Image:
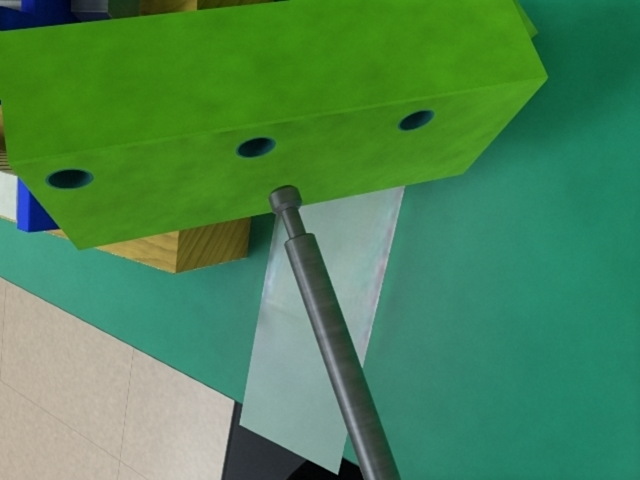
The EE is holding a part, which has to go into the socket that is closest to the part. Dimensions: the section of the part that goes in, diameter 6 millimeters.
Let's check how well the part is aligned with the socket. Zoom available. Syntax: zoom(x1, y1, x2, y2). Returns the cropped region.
zoom(130, 70, 420, 360)
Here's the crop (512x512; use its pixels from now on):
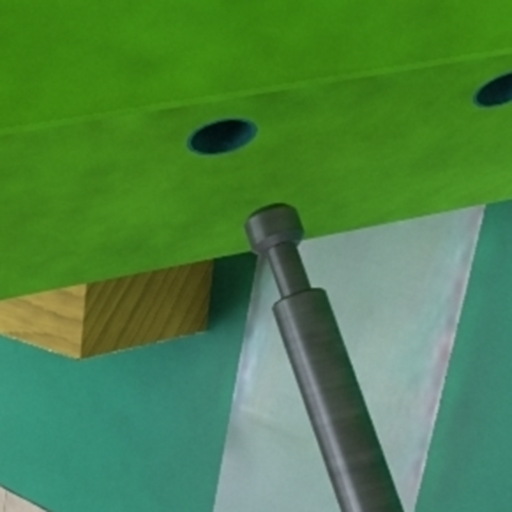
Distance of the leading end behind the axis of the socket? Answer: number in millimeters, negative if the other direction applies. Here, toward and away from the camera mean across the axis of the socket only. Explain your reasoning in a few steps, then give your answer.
Leading end at [268, 211], socket at [222, 137]
Gap along the axis ≈ 7.1 mm
Pushed straight in, it lands at [251, 153]
Its miss has a component of 22.7 px away from the viewer
Scale that way ≈ 4.36 px/mm
Offset = 22.7 / 4.36 = 5.2 mm
Final answer: 5.2
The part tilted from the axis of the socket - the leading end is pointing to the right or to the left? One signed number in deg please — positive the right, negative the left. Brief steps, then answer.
Leading end at [268, 211]
20 mm back along its center line: [329, 388]
If it were straight, that would be at [317, 389]
The difference has a component of 12.5 px to the right
At about 9.86 px/mm, that's 12.5 / 9.86 = 1.3 mm
Its rear end leans asin(1.3 / 20) = 4° that way, so its leading end points to the left
Final answer: -4
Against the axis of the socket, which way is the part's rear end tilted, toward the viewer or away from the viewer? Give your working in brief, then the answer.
If it were straight, the part would be seen about 67° from end-on
It's seen about 72° from end-on
Its rear end leans 72 - 67 = 5° away from the viewer, so its leading end points toward the viewer
Final answer: away
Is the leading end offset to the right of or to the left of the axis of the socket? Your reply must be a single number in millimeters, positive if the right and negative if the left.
2.6
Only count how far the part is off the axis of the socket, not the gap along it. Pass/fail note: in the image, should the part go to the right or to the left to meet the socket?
To the left
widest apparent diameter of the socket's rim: 64 px
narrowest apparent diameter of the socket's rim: 30 px
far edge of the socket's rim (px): [226, 151]
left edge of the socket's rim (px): [191, 145]
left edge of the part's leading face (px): [241, 220]
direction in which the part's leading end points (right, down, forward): [-0.33, -0.92, 0.20]
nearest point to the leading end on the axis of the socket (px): [238, 198]
